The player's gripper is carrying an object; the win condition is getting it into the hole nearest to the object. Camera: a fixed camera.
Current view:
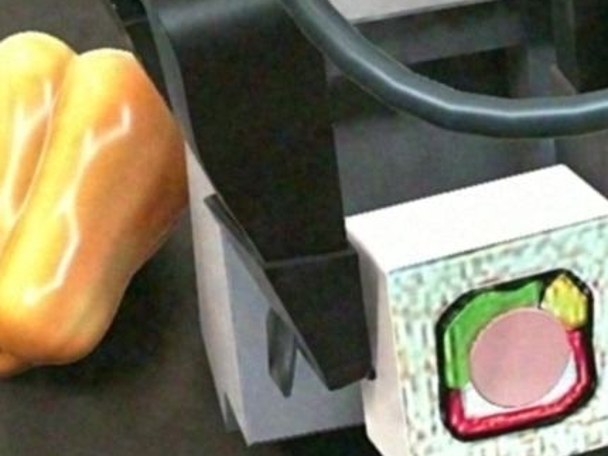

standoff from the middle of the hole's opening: 29.0 mm
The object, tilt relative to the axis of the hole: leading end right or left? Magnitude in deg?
6° left
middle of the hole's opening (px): (419, 180)
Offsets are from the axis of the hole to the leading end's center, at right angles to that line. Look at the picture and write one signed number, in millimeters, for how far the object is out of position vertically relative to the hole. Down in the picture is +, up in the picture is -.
+9.3 mm
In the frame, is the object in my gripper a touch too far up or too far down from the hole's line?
down
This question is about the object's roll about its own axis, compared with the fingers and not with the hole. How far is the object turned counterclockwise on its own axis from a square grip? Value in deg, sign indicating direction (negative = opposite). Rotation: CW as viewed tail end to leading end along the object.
-2
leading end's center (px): (464, 301)
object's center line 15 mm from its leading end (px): (501, 339)
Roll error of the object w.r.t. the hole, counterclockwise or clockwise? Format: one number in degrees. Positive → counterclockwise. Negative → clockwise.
1
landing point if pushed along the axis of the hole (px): (418, 233)
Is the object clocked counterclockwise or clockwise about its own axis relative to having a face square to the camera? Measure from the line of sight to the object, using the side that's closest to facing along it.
clockwise
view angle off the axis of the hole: 25°
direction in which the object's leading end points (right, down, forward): [-0.29, -0.37, 0.88]
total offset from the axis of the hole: 9.3 mm
